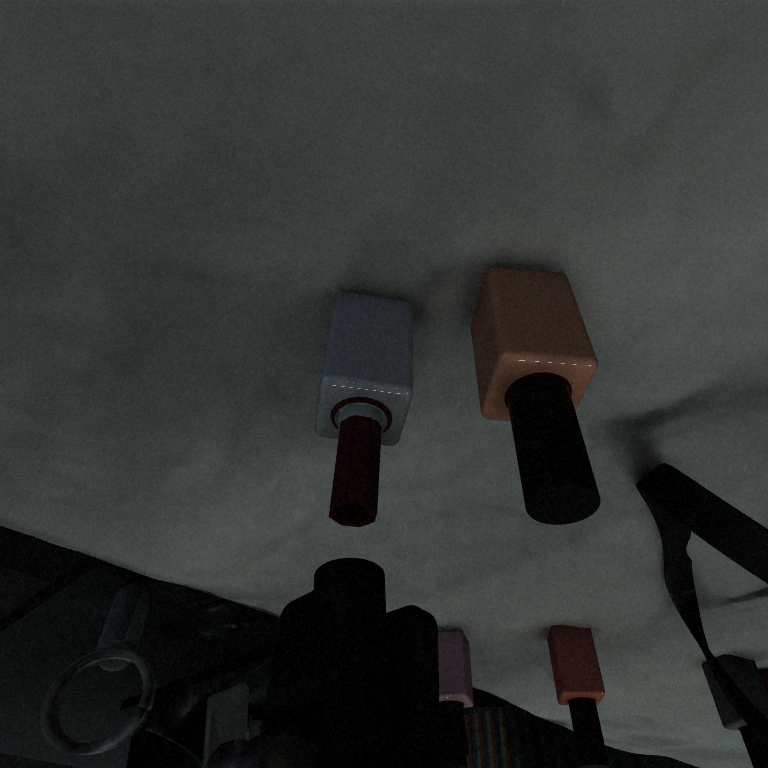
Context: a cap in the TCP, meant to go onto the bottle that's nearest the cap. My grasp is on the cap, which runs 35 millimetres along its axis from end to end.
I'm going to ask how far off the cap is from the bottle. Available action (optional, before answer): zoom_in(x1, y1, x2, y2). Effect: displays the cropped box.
zoom_in(280, 500, 410, 630)
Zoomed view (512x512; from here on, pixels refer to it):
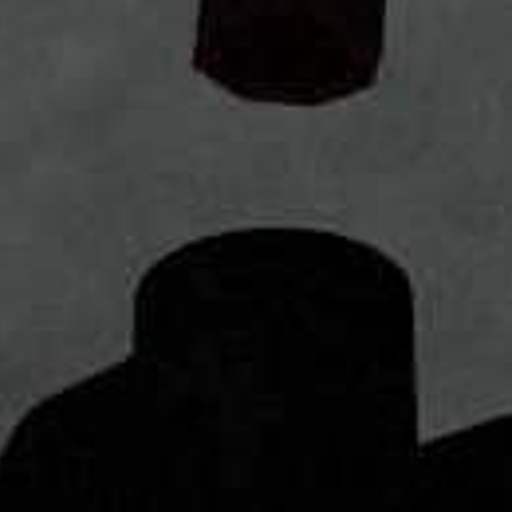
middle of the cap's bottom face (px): [274, 294]
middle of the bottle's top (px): [287, 56]
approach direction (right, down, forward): [0.04, -0.71, 0.71]
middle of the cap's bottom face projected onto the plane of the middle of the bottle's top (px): [292, 89]

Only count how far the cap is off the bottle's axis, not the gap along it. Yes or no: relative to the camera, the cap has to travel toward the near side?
Yes

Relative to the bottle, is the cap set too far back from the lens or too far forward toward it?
Too far back from the lens, 4.0 mm.

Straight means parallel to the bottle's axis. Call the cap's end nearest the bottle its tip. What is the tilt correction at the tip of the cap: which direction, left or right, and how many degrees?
Right, 4°

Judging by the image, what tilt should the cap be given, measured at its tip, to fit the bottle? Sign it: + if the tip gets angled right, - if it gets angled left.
4°

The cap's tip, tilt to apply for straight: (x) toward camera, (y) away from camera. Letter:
x

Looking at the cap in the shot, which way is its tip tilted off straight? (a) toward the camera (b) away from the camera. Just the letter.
b
